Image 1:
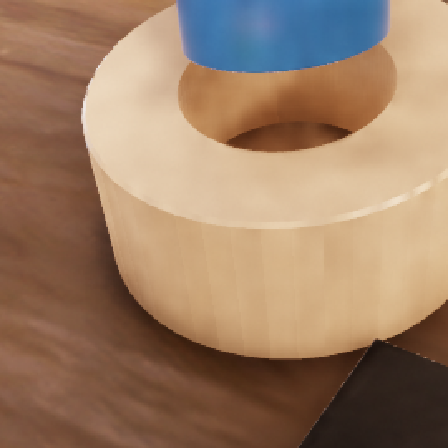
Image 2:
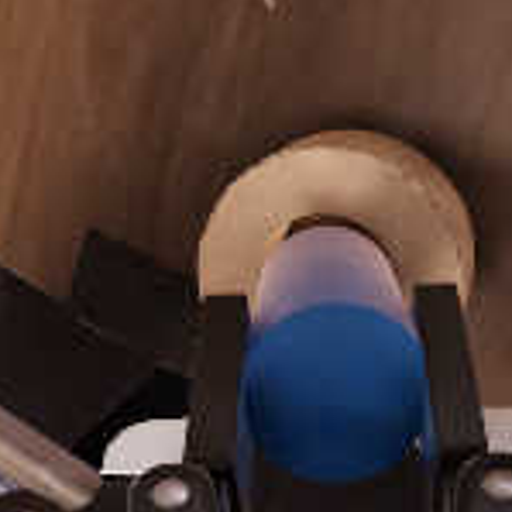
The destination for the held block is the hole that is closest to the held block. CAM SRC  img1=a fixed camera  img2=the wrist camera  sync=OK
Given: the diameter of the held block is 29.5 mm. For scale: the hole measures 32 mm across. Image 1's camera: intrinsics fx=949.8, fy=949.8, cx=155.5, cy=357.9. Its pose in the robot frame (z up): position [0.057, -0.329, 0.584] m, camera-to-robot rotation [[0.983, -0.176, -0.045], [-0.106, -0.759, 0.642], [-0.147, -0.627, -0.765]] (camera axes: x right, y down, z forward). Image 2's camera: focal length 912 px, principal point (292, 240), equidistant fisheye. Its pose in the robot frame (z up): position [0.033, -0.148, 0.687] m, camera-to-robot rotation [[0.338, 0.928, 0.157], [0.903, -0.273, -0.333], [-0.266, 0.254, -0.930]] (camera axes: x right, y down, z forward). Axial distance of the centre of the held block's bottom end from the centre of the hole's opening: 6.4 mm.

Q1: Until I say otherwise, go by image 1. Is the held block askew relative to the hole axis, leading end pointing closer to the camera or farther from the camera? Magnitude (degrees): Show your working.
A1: If it were straight, the held block would be seen about 57° from end-on
It's seen about 72° from end-on
Its rear end leans 72 - 57 = 15° farther from the camera, so its leading end points closer to the camera
Answer: Closer, 15°
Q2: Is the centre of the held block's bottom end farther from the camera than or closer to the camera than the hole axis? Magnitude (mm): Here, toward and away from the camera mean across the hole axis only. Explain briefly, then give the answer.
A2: Image 1: leading end at (284, 36), hole at (285, 81)
Image 2: leading end at (327, 293), hole at (326, 284)
Let g be the gap along the axis, d the offset away from image 1's camera, and s the offset to the right in image 1
s ≈ 0.2 mm
In image 1 it looks 6.2 mm out along the axis: 0.82 g + 0.57 d = 6.2
In image 2 it looks 1.4 mm out along the axis: 0.38 g - 0.67 d + 0.64 s = 1.4
Solving: g = 6.4 mm, d = 1.7 mm
Answer: Farther, 1.7 mm
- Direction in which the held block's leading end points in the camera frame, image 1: [0.13, 0.81, 0.58]
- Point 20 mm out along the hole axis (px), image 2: (303, 314)
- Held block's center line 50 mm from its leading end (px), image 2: (334, 375)
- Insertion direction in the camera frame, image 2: [0.27, -0.25, 0.93]
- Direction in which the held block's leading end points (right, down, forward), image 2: [0.01, -0.21, 0.98]
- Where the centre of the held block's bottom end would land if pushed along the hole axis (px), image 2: (333, 284)
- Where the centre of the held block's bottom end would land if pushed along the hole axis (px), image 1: (285, 74)
